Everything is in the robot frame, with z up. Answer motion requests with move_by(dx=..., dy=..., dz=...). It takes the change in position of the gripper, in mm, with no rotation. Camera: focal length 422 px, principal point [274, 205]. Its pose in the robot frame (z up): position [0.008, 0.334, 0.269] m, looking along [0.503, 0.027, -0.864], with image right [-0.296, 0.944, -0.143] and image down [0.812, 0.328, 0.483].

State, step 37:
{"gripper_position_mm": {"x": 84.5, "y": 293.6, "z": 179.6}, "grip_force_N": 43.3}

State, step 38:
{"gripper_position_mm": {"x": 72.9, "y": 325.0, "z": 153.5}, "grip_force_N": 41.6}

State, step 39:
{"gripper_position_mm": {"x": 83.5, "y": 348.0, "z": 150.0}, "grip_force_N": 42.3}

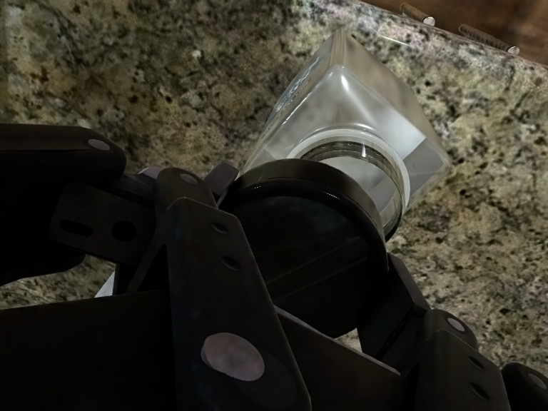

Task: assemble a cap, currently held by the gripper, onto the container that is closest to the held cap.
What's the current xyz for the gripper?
{"x": 83.5, "y": 348.0, "z": 150.0}
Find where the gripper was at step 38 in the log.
{"x": 72.9, "y": 325.0, "z": 153.5}
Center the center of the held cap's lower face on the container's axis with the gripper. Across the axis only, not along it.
move_by(dx=2.1, dy=16.1, dz=0.0)
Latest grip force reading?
42.3 N
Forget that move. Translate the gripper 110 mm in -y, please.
move_by(dx=0.0, dy=-110.0, dz=0.0)
